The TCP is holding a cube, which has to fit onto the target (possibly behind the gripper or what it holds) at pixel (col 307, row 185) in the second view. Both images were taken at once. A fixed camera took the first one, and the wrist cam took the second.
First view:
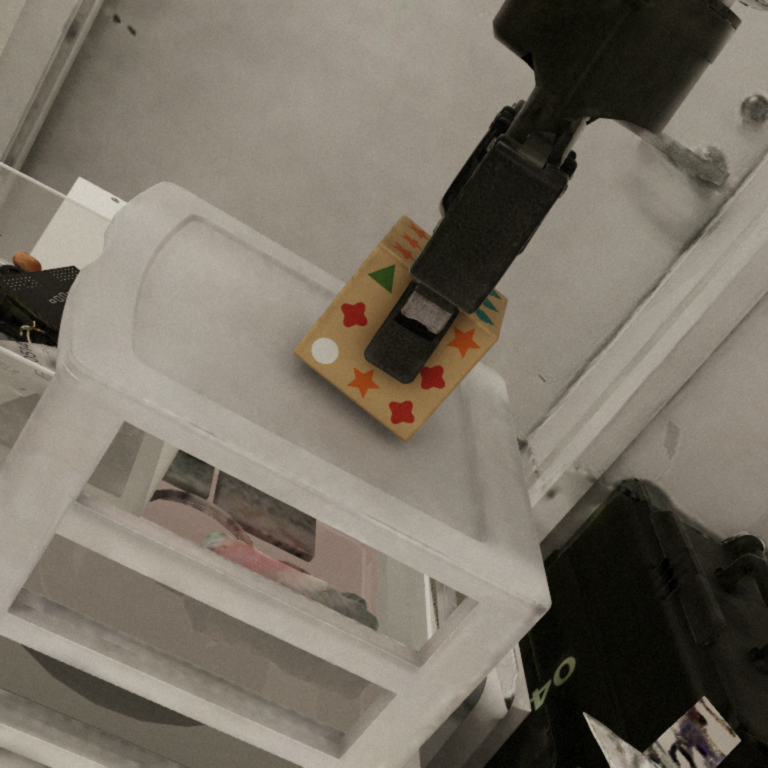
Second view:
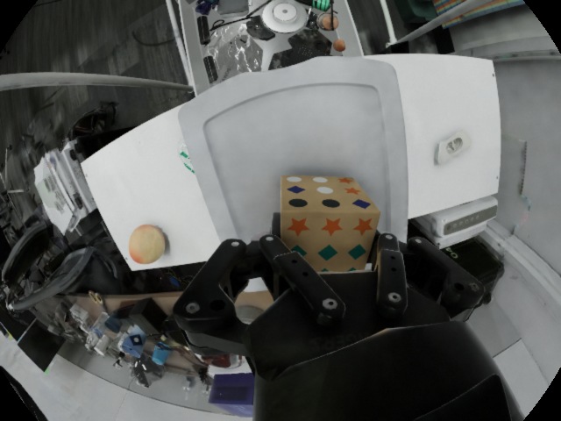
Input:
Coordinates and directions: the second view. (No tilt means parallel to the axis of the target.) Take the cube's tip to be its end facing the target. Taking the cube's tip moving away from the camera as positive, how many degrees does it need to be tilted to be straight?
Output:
4.7°

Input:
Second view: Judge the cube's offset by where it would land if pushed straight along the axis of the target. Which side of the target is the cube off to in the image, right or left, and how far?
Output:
Right, 1.6 mm

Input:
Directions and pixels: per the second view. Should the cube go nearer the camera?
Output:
Yes

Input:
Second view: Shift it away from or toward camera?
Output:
Toward

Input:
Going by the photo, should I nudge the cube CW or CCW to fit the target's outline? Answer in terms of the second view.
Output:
Nudge it 13.8° CCW.
